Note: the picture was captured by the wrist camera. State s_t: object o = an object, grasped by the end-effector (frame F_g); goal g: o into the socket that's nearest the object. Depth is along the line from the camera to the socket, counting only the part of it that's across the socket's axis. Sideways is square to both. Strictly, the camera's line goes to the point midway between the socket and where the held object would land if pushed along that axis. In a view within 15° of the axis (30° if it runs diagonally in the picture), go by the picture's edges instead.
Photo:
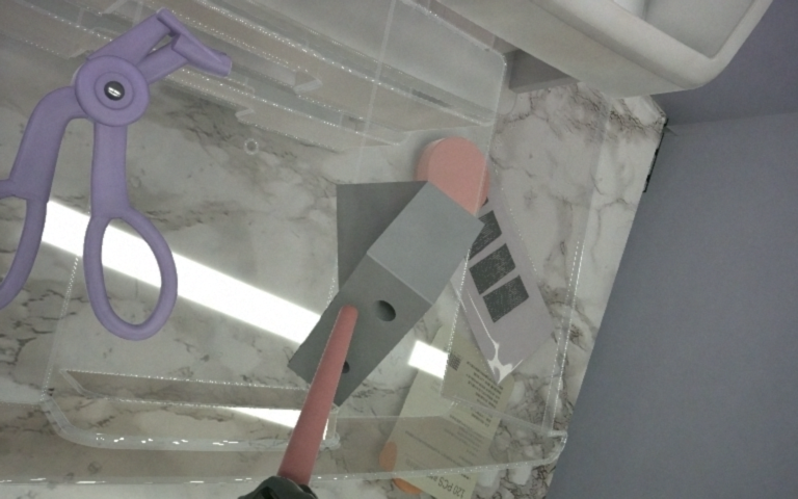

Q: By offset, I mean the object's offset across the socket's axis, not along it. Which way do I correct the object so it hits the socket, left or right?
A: right

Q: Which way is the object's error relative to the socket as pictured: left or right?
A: Left

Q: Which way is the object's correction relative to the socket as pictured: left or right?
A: Right

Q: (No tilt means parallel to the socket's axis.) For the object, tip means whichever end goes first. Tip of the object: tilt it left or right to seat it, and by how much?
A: Right by 15°

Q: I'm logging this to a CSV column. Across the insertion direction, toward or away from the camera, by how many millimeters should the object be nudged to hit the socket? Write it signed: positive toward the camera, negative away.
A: 4.2
